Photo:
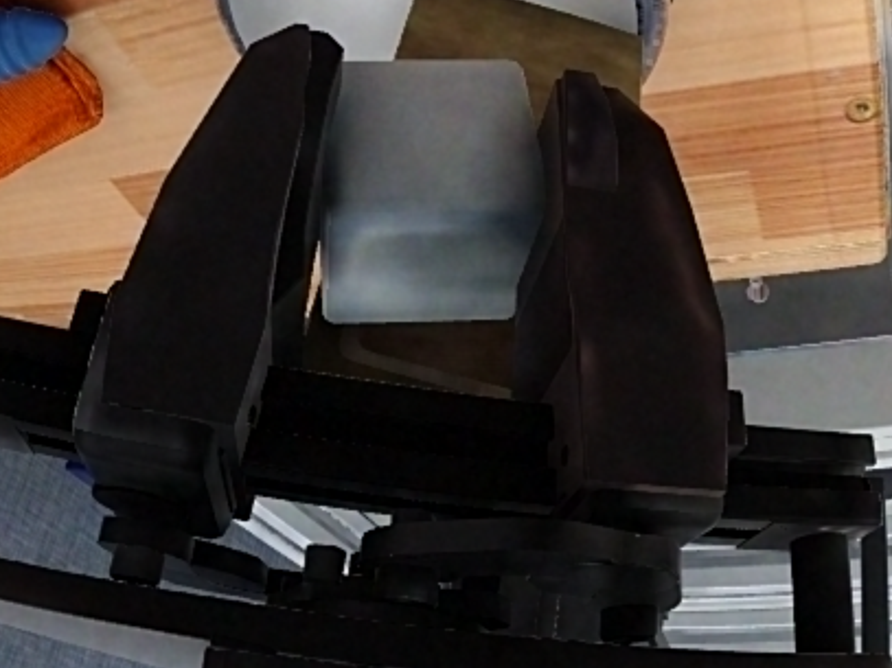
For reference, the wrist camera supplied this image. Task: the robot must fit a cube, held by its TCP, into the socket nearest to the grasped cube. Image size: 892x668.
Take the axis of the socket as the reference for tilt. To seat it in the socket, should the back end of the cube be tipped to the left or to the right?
right
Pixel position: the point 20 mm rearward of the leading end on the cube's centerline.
[427, 154]
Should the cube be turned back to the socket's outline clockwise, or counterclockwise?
clockwise
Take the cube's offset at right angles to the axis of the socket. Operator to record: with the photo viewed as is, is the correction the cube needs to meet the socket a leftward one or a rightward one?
Rightward
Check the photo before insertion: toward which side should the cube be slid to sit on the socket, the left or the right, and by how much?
The right, 10 mm
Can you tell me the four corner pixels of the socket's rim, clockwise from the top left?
[398, 187], [585, 241], [564, 403], [353, 346]
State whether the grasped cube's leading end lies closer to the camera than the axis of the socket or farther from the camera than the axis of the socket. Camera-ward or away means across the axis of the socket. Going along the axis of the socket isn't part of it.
farther
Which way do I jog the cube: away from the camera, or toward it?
toward
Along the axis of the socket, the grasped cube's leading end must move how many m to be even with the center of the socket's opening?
0.002 m
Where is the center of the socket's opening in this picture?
[477, 290]
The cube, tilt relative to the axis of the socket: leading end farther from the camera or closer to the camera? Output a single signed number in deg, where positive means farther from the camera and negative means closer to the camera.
1.7
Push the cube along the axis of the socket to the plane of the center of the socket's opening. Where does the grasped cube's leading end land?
[408, 258]
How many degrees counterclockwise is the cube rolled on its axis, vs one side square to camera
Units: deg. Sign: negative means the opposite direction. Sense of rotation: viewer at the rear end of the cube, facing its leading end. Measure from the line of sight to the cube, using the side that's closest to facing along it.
12.6
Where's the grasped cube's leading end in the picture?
[411, 249]
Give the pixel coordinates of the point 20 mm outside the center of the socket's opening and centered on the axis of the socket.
[517, 204]
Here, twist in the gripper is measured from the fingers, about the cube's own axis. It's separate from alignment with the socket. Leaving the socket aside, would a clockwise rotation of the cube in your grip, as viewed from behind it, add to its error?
No
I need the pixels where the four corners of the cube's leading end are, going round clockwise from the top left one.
[316, 180], [490, 178], [515, 322], [321, 328]
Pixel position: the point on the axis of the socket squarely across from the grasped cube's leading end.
[481, 282]
